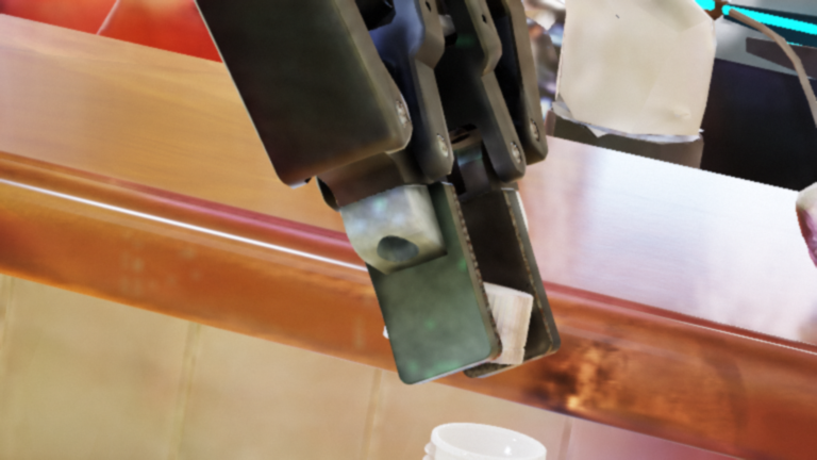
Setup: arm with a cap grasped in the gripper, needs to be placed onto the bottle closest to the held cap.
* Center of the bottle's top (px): (489, 441)
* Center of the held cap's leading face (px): (452, 349)
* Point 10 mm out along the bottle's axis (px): (497, 396)
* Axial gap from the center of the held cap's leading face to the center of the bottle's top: 18 mm
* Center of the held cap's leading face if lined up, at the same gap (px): (504, 360)
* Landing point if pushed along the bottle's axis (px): (438, 429)
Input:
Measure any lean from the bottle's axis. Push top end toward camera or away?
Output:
toward
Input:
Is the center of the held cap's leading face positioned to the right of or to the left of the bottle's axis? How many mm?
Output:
Left, 11 mm
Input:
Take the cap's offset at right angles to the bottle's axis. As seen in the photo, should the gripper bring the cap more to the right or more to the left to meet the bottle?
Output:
It should bring it more to the right.
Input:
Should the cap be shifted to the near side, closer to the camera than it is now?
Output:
Yes
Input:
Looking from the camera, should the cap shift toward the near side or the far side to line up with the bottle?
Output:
Near side
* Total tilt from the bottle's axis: 9°
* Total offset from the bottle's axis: 11 mm
